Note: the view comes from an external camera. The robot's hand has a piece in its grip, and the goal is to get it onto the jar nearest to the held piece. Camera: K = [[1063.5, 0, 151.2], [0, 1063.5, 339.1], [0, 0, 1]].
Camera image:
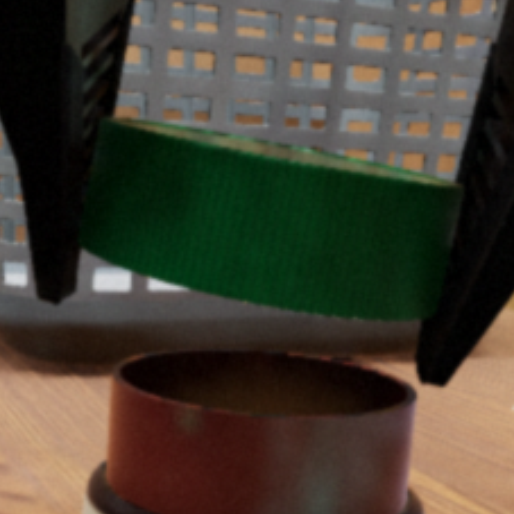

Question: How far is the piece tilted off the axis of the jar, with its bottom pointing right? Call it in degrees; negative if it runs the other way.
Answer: -8

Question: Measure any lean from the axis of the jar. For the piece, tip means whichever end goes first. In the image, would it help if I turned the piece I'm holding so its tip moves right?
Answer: Yes

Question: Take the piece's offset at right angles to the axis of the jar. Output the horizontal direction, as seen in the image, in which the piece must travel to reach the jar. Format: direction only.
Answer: right

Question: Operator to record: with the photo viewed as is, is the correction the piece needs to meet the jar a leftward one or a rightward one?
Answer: Rightward

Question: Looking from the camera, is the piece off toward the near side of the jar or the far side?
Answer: Near side

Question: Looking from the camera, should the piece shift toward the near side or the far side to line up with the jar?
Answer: Far side

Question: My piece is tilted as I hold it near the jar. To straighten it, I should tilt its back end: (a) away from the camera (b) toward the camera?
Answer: a

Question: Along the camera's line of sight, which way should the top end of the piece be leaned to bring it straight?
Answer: Away from the camera

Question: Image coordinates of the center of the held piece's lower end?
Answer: [255, 271]

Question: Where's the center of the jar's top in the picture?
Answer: [261, 378]

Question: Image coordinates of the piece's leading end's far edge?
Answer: [259, 248]

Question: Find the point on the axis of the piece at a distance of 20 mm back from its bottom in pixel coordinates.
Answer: [277, 165]

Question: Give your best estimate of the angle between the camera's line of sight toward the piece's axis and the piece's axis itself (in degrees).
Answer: 81 deg

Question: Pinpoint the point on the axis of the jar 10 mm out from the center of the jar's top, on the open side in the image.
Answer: [265, 328]

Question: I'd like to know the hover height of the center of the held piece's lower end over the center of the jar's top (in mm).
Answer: 21.3 mm

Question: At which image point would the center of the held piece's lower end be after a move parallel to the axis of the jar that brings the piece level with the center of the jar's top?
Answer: [247, 381]
